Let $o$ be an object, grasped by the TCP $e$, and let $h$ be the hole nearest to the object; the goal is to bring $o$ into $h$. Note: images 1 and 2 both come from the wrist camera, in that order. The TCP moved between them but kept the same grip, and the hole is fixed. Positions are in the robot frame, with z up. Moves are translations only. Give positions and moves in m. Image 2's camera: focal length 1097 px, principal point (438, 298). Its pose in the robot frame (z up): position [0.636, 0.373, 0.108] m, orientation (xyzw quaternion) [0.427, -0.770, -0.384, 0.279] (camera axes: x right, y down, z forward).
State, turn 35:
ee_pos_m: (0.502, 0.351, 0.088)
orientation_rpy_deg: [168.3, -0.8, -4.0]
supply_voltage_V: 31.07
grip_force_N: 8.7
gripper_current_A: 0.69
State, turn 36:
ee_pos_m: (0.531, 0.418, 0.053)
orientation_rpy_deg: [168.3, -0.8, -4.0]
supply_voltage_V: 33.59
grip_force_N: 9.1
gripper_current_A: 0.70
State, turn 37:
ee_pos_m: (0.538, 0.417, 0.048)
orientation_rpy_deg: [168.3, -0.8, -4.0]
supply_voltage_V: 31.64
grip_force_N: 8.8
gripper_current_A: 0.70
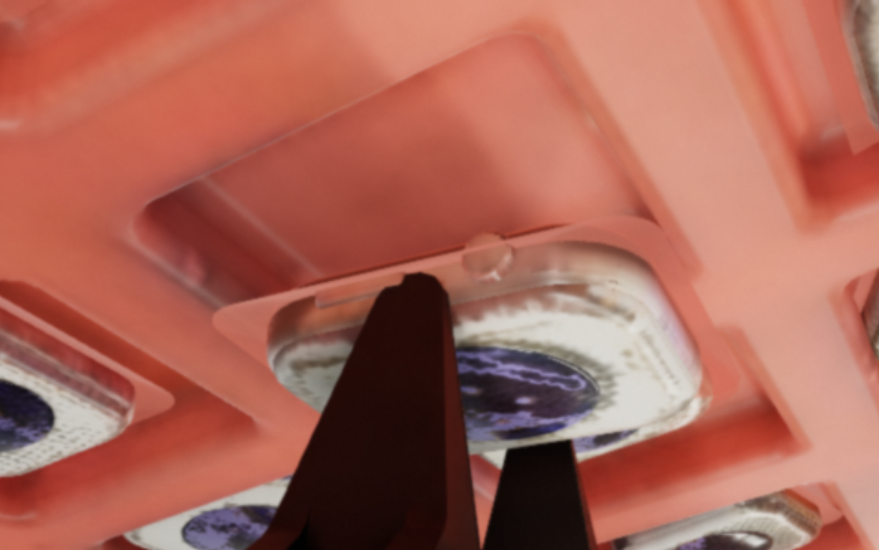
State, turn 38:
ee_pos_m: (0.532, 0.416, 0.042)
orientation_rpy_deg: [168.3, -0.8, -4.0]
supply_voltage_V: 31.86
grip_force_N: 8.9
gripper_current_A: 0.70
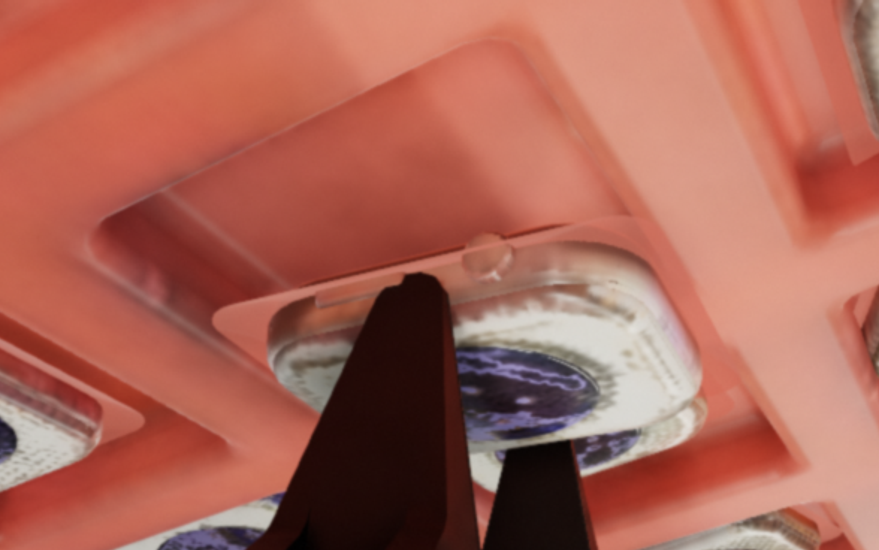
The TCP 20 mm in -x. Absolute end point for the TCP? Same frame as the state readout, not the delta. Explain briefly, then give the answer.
Now at (0.532, 0.416, 0.042)
Move by (-0.020, 0.000, 0.000)
x: 0.532 - 0.020 = 0.512
y: 0.416 + 0.000 = 0.416
z: 0.042 + 0.000 = 0.042
Answer: (0.512, 0.416, 0.042)
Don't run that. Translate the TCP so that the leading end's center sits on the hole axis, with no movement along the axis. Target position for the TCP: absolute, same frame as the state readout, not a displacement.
(0.536, 0.424, 0.042)
